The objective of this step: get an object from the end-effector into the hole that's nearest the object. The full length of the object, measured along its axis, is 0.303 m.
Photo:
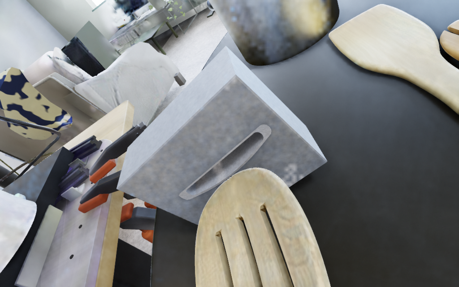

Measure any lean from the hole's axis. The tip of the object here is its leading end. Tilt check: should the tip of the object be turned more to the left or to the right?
right
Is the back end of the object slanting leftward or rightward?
It slants rightward.
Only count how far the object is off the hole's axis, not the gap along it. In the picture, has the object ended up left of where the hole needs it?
No
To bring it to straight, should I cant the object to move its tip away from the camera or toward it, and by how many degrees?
Tip away from the camera, 3°
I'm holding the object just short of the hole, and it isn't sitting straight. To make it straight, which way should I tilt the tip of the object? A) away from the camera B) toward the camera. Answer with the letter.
A
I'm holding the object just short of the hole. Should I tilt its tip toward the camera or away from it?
Away from the camera.
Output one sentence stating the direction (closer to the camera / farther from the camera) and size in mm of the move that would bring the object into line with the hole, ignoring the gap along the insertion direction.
Move it 5 mm farther from the camera.
